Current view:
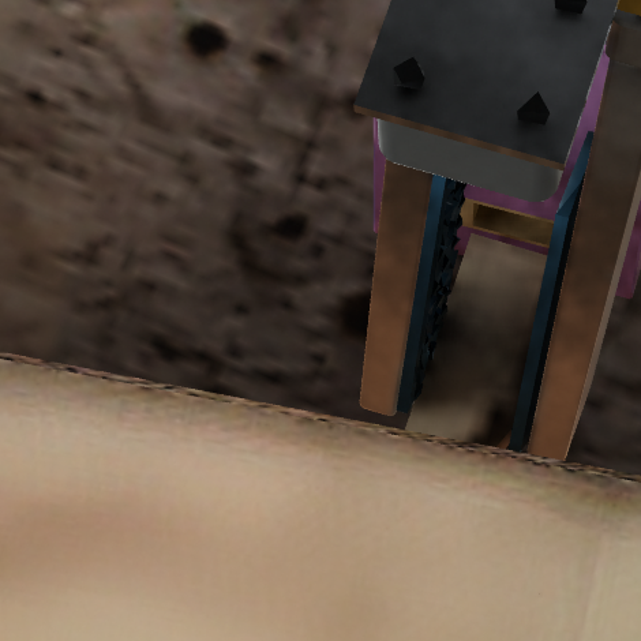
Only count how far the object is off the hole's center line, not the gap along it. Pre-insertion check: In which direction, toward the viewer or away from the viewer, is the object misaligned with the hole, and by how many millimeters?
Away from the viewer, 0.7 mm
